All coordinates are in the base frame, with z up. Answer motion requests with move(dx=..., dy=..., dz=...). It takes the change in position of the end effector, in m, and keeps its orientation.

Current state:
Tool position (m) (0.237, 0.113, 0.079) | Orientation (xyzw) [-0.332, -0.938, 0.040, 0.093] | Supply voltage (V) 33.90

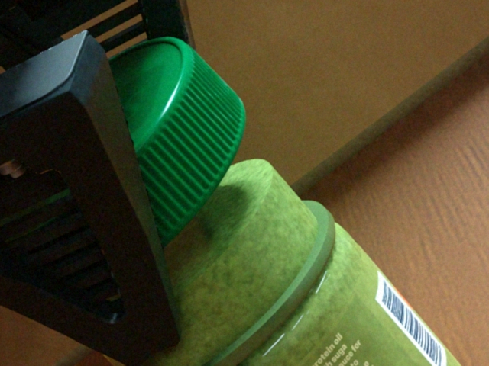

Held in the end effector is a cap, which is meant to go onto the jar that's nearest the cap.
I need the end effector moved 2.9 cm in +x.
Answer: move(dx=0.029, dy=0.000, dz=0.000)
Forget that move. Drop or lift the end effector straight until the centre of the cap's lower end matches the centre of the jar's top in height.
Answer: move(dx=0.000, dy=0.000, dz=-0.015)
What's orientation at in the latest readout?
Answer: [-0.332, -0.938, 0.040, 0.093]
